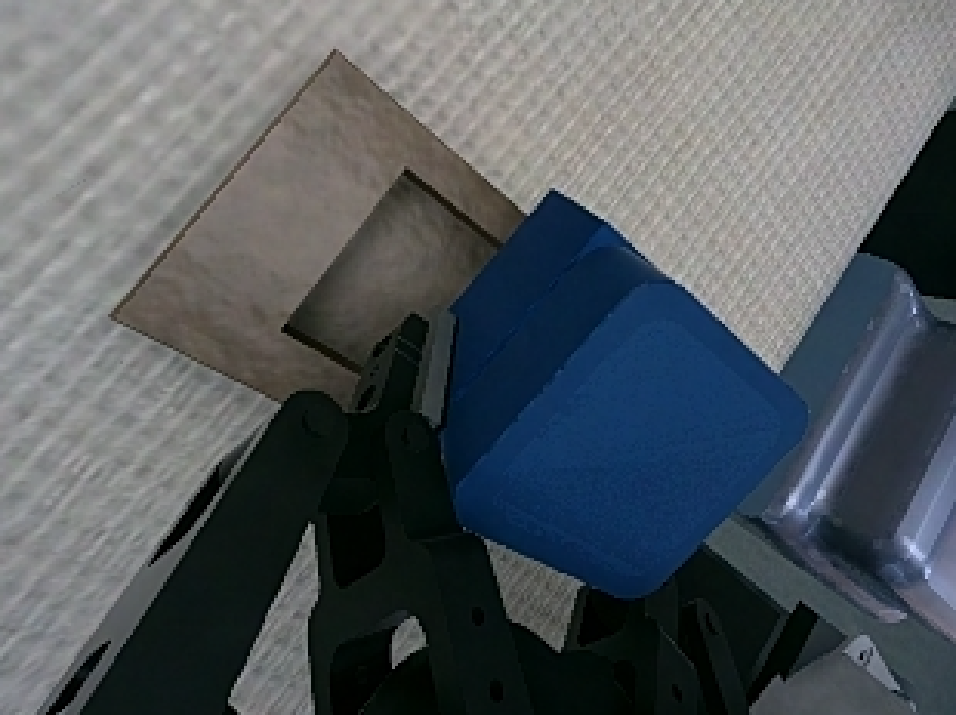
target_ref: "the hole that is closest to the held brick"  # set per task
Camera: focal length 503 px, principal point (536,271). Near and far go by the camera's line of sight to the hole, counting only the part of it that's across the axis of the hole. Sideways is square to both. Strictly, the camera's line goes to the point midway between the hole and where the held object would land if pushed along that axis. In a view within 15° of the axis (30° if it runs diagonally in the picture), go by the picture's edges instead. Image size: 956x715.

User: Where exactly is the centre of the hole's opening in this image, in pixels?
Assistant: (426,301)
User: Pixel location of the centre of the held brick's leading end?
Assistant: (556,331)
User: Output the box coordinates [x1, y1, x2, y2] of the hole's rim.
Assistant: [279, 166, 543, 423]
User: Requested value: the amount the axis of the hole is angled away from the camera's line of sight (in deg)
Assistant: 17
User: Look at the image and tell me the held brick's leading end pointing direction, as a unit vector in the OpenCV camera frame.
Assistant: [-0.28, -0.33, 0.90]
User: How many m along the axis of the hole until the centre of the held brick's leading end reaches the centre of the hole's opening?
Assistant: Unclear from this far: about 0.0320 to 0.0510 m. A closer look would help.
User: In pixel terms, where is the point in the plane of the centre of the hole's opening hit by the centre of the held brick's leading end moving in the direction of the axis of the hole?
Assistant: (510,309)
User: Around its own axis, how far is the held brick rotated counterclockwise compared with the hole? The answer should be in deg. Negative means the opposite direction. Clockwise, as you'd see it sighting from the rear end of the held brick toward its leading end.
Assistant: 0
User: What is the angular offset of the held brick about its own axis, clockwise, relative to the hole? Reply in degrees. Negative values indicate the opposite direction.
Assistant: 0
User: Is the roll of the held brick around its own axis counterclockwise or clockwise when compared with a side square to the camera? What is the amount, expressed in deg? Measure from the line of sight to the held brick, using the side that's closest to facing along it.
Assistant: 16 degrees counterclockwise
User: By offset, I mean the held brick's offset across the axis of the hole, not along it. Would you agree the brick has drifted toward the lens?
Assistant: No
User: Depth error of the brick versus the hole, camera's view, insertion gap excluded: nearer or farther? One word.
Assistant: farther
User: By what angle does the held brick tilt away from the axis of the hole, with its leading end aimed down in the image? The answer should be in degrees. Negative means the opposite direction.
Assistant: -15
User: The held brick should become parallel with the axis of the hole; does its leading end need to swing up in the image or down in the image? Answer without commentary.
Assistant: Down
